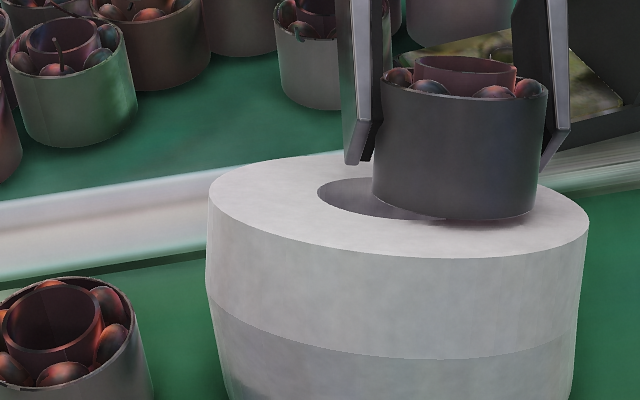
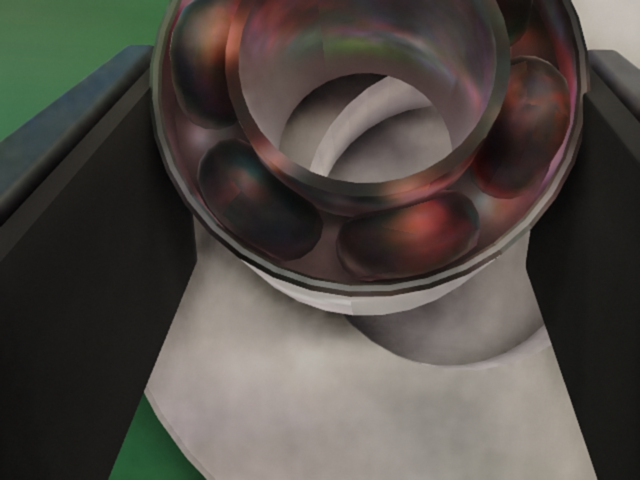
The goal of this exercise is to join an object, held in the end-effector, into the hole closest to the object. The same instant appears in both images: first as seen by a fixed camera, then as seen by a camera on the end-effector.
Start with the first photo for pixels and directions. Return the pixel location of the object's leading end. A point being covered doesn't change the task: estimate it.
[452, 196]
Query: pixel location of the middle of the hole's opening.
[397, 197]
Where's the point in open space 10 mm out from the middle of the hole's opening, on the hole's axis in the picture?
[400, 162]
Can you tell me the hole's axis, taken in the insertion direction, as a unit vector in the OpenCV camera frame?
[-0.06, 0.96, 0.26]
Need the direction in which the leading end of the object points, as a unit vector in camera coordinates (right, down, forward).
[-0.06, 0.96, 0.28]
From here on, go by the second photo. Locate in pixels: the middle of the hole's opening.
[460, 210]
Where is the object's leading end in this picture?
[364, 158]
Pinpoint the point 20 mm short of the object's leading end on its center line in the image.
[365, 114]
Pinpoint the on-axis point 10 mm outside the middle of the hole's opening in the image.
[470, 196]
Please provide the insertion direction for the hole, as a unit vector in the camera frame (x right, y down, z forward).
[0.06, 0.14, 0.99]
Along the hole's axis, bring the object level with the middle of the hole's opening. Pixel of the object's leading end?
[364, 163]
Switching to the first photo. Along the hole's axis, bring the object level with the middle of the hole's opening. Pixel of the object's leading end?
[451, 205]
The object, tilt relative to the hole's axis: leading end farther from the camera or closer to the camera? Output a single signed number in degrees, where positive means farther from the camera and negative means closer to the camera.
1.2
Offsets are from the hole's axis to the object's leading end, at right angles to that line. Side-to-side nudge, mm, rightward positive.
-15.1 mm
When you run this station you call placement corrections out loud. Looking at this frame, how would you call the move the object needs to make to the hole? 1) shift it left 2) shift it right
1
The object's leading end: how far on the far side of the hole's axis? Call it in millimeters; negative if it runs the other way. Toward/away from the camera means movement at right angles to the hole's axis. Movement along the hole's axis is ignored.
-4.0
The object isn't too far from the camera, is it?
No, it isn't.
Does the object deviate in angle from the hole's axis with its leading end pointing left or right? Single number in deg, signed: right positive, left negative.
-0.1
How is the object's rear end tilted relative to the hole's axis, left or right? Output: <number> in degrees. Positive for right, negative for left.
0.1
